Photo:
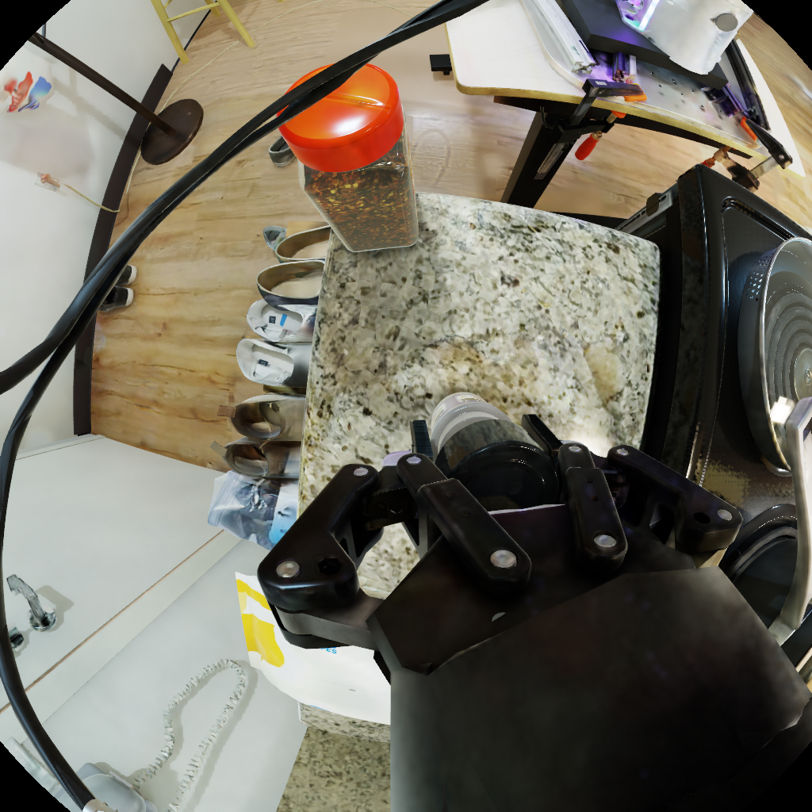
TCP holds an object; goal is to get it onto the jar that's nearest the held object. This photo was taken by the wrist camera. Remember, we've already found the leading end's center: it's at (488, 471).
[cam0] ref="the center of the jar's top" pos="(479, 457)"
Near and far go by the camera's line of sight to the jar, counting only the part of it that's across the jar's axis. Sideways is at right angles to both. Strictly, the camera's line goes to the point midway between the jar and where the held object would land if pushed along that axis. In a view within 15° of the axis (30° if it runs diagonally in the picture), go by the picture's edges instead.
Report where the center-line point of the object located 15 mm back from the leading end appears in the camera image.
(497, 490)
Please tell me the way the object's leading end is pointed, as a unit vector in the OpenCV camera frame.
[-0.04, -0.31, 0.95]
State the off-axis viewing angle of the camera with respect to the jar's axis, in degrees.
16
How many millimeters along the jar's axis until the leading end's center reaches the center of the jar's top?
23.1 mm
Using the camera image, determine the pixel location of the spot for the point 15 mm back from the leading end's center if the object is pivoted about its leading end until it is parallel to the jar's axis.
(494, 482)
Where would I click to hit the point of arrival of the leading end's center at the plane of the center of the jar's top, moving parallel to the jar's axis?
(481, 457)
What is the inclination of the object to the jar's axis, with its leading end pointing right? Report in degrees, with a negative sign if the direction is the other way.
0
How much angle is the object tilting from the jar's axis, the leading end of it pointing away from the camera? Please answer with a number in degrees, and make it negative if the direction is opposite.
-14
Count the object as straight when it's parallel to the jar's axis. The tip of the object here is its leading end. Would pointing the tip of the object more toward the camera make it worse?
Yes
